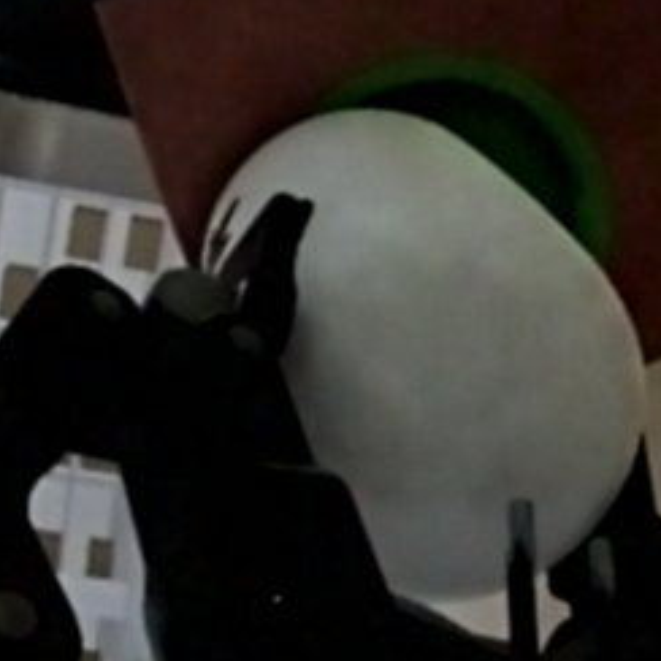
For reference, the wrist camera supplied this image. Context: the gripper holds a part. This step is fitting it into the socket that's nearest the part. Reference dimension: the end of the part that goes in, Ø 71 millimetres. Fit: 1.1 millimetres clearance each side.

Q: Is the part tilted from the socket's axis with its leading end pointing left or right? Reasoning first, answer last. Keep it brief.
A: Leading end at [363, 265]
50 mm back along its center line: [401, 343]
If it were straight, that would be at [411, 332]
The difference has a component of 9.7 px left
At about 5.41 px/mm, that's 9.7 / 5.41 = 1.8 mm
Its back end leans asin(1.8 / 50) = 2° that way, so its leading end points right
So: right

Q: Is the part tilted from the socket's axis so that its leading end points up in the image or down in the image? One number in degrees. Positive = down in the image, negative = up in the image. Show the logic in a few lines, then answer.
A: Leading end at [363, 265]
50 mm back along its center line: [401, 343]
If it were straight, that would be at [411, 332]
The difference has a component of 10.9 px down in the image
At about 5.24 px/mm, that's 10.9 / 5.24 = 2.1 mm
Its back end leans asin(2.1 / 50) = 2° that way, so its leading end points up in the image
So: -2

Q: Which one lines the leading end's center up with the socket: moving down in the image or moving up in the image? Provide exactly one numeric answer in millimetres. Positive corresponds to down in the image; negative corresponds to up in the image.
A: -4.1

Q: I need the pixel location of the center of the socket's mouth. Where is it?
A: [440, 238]

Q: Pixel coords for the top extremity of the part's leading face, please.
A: [360, 108]

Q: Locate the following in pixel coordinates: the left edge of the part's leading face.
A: [204, 274]

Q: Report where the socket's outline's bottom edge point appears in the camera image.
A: [441, 389]

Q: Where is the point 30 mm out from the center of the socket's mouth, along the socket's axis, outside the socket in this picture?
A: [475, 270]

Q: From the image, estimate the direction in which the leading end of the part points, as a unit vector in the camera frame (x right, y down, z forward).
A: [-0.23, -0.25, 0.94]

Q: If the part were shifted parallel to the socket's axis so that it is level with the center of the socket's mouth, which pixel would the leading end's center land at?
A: [359, 261]
